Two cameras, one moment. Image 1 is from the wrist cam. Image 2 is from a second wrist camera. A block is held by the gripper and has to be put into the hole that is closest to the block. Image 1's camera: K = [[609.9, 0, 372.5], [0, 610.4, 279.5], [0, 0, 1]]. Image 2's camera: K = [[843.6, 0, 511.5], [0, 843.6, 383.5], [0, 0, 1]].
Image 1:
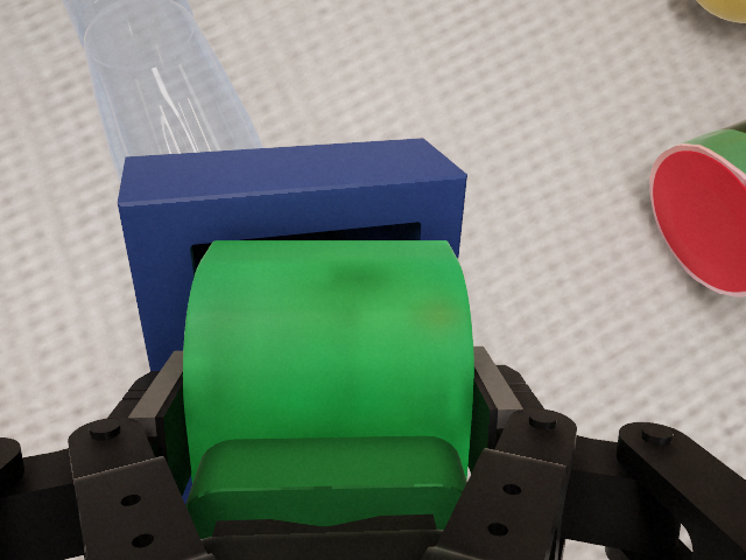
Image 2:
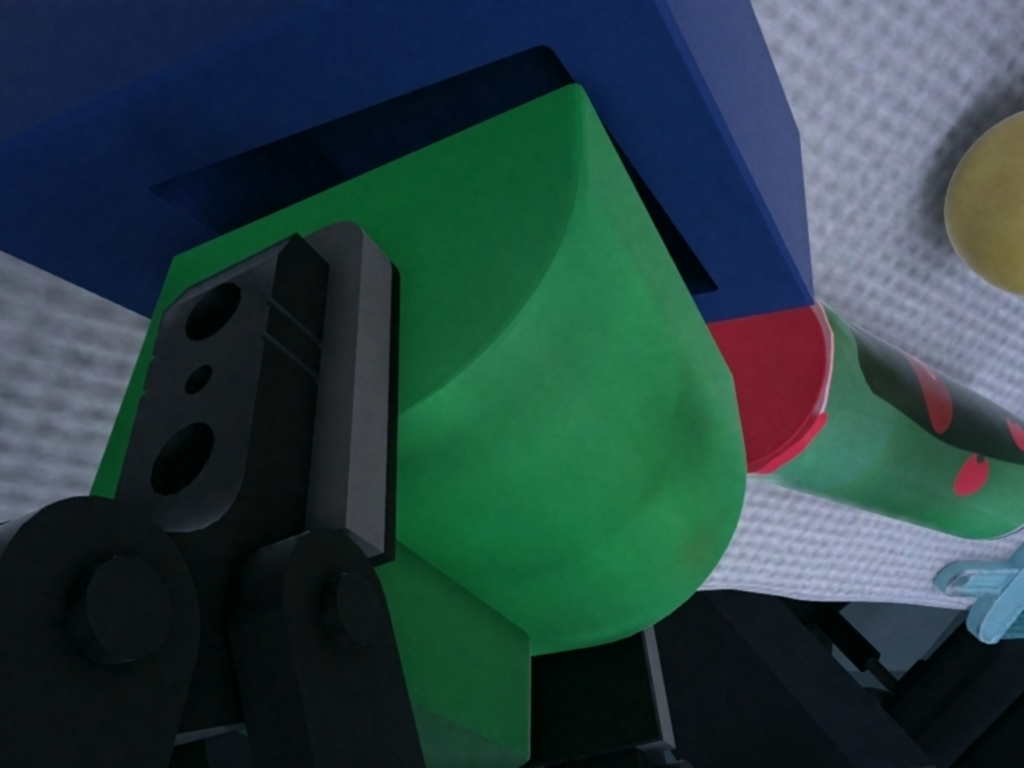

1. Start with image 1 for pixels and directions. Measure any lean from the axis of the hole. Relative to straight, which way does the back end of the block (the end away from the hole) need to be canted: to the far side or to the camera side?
Far side
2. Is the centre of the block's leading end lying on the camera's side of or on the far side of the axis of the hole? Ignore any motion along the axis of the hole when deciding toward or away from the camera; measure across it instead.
Camera's side
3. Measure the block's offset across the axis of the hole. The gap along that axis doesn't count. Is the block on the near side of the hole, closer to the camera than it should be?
Yes
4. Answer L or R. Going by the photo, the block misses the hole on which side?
R
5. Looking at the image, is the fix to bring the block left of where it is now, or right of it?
The fix is to bring it left.
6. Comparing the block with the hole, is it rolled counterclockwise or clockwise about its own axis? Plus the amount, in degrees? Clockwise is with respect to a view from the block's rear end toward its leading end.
1° clockwise
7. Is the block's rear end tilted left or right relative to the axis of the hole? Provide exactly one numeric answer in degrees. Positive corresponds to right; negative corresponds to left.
-10
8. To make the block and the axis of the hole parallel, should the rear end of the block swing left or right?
Right
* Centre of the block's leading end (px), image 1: (332, 346)
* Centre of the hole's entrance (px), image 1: (314, 330)
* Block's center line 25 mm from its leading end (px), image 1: (331, 394)
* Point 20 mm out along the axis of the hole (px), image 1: (328, 370)
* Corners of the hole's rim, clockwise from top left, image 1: (189, 245), (421, 221), (409, 395), (215, 429)
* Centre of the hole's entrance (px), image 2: (456, 243)
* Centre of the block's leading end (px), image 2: (474, 324)
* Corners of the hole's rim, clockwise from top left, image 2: (144, 188), (547, 42), (719, 290), (409, 348)
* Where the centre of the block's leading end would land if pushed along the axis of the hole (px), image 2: (479, 247)
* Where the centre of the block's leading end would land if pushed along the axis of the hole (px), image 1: (322, 321)
